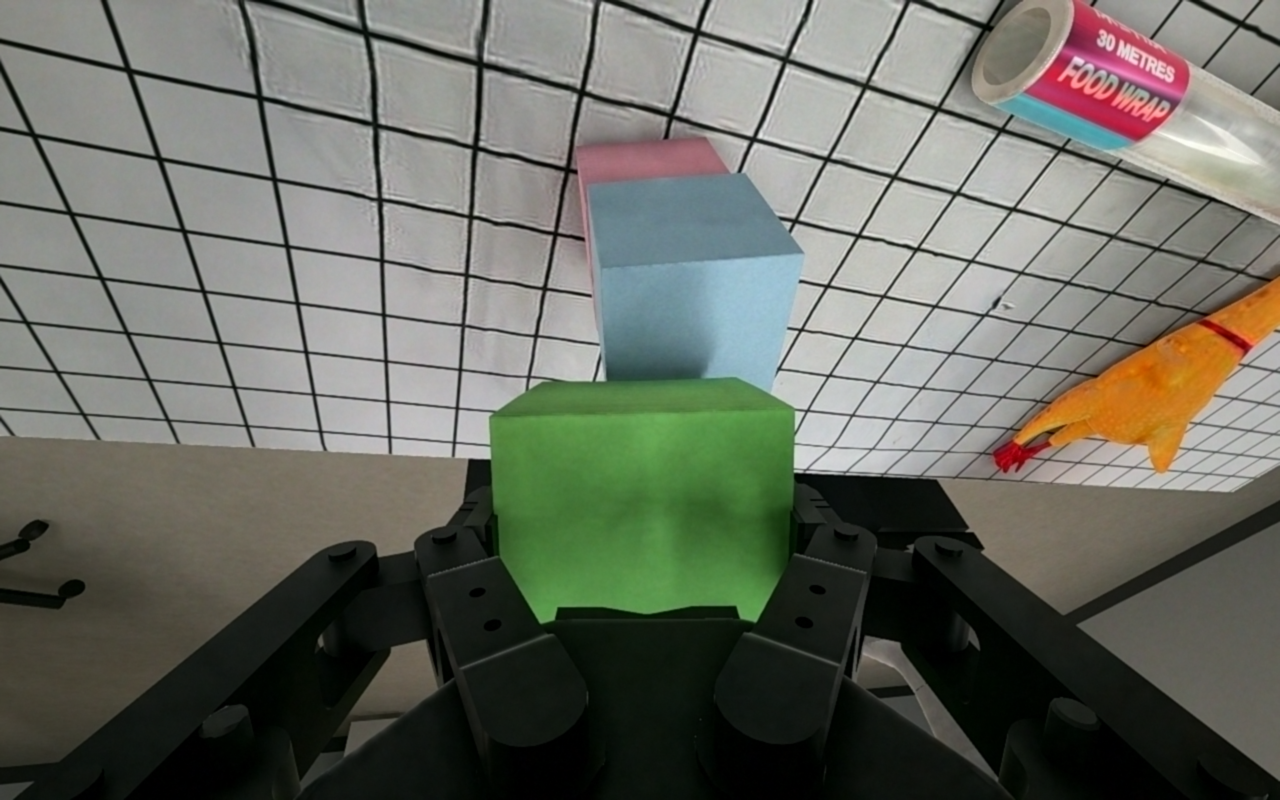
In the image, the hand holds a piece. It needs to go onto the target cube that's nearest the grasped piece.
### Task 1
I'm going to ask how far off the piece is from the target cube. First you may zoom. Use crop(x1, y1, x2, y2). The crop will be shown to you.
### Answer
crop(300, 90, 990, 780)
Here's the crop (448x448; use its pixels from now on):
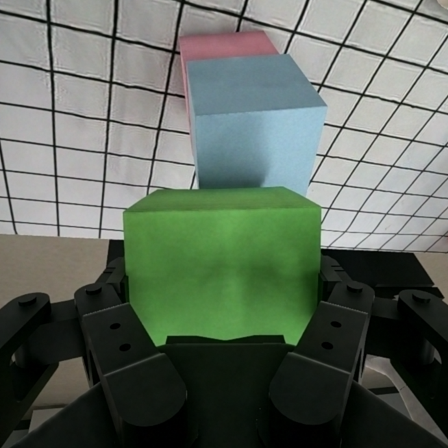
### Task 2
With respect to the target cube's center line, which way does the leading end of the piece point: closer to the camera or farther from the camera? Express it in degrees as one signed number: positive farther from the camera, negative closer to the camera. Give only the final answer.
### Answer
37
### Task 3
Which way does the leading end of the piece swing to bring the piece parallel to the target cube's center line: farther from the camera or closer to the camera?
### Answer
closer
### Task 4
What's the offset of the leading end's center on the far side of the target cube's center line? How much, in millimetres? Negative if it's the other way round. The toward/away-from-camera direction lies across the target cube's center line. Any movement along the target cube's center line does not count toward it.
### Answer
26.6
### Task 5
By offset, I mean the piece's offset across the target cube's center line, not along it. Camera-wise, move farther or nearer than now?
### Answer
Nearer
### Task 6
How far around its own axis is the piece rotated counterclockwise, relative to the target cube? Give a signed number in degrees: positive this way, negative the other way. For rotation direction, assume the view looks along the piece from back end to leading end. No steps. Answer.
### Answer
-2
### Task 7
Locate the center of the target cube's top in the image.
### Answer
(257, 166)
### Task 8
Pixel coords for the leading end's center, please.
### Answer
(221, 247)
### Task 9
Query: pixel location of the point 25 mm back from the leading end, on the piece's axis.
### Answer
(222, 261)
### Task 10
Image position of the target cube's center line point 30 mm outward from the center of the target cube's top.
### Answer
(270, 202)
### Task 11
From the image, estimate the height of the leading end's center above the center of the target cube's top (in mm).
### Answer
30.7
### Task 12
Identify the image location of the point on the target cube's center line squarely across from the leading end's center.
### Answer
(270, 203)
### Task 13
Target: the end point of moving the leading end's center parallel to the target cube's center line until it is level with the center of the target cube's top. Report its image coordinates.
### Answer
(214, 209)
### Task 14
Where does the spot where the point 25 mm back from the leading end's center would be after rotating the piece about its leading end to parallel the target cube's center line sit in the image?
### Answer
(228, 284)
